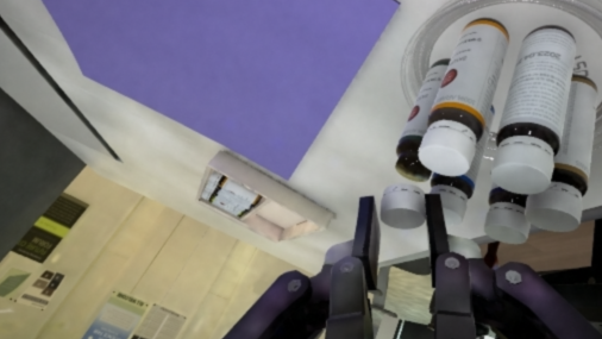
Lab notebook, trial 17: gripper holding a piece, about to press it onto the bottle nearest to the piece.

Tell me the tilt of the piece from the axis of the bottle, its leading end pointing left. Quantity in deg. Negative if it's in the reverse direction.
14
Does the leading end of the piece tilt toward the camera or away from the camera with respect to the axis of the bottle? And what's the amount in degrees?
Away, 8°
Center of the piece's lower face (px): (404, 195)
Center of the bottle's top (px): (412, 171)
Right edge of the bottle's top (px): (430, 178)
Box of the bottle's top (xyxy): [395, 161, 430, 181]
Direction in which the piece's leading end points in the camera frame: [0.10, -0.82, 0.57]
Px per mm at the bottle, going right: 2.0
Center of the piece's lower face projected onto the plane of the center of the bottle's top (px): (411, 174)
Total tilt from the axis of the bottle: 17°
